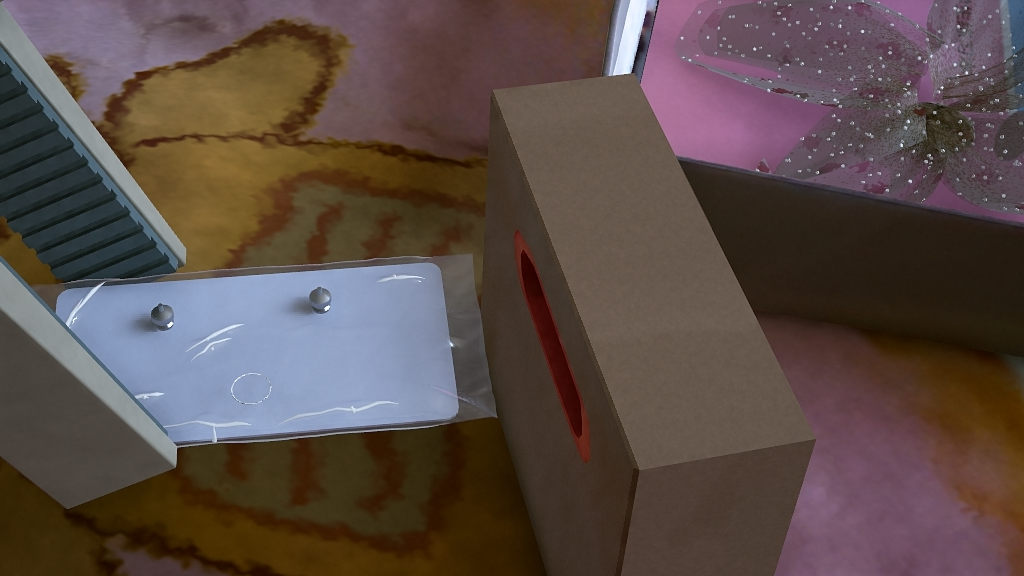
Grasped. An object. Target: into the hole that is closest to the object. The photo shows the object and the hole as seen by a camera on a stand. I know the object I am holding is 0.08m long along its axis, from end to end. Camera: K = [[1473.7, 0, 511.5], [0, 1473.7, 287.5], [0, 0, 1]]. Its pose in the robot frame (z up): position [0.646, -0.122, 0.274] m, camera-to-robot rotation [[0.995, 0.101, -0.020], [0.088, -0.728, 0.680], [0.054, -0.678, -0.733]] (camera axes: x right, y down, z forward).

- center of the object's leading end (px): [485, 332]
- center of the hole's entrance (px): [549, 338]
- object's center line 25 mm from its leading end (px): [341, 343]
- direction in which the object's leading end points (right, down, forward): [0.99, -0.07, 0.11]
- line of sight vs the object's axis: 85 degrees
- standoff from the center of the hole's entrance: 11.3 mm
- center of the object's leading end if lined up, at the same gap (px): [487, 348]
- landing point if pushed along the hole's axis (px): [547, 323]
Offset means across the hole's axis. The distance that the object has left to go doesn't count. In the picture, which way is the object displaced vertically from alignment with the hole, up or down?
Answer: Up
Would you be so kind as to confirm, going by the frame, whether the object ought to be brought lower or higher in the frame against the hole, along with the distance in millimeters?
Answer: Lower, 2.7 mm
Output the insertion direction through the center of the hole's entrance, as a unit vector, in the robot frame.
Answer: [0.94, 0.33, 0.00]
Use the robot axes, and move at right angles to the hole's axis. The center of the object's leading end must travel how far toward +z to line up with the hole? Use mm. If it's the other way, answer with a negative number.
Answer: -1.6
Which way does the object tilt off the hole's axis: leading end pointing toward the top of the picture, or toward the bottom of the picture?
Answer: down
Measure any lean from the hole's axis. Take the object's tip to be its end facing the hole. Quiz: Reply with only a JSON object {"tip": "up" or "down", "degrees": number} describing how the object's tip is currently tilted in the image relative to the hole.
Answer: {"tip": "down", "degrees": 4}
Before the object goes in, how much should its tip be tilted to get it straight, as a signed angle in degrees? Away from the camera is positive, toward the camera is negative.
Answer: +6°
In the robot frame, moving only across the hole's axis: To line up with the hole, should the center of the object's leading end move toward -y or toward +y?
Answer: -y
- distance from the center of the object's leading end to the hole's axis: 2.7 mm
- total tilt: 7 degrees
